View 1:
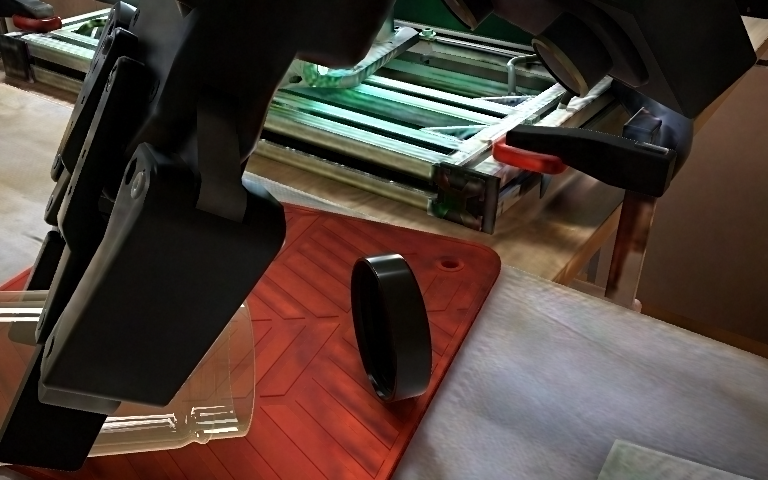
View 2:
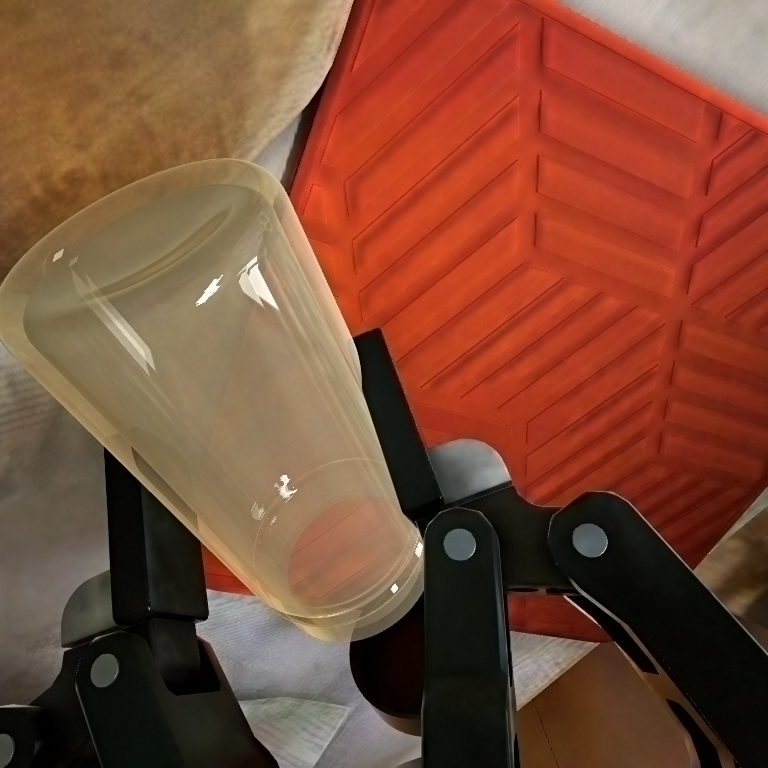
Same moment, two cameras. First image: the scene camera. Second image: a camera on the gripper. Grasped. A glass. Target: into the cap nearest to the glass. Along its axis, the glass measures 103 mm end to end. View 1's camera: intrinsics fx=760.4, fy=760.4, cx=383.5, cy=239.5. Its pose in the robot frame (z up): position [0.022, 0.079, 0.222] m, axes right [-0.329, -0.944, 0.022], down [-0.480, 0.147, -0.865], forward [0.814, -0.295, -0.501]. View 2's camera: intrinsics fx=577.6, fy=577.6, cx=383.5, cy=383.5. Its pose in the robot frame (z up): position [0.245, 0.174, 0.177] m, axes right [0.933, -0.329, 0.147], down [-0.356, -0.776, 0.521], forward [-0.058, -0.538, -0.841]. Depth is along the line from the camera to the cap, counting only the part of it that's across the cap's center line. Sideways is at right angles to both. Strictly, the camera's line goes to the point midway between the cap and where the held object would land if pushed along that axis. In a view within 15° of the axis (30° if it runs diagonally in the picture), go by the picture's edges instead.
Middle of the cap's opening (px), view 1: (371, 329)
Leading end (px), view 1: (240, 362)
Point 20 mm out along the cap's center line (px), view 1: (314, 341)
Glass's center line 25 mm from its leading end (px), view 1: (157, 367)
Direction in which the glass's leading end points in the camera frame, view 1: [0.93, 0.00, 0.37]
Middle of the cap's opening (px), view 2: (422, 635)
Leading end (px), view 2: (354, 557)
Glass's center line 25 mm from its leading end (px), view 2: (319, 508)
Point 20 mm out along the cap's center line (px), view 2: (402, 598)
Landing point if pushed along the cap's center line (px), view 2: (406, 647)
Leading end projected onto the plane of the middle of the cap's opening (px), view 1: (377, 335)

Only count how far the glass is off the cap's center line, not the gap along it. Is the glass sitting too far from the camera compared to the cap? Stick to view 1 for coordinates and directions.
No

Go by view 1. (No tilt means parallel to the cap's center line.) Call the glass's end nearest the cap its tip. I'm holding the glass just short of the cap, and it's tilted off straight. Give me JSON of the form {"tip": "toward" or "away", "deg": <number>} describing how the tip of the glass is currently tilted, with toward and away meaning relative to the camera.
{"tip": "away", "deg": 6}

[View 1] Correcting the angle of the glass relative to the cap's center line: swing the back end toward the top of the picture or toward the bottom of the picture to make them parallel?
Down

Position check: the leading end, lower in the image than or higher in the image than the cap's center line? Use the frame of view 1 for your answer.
Lower
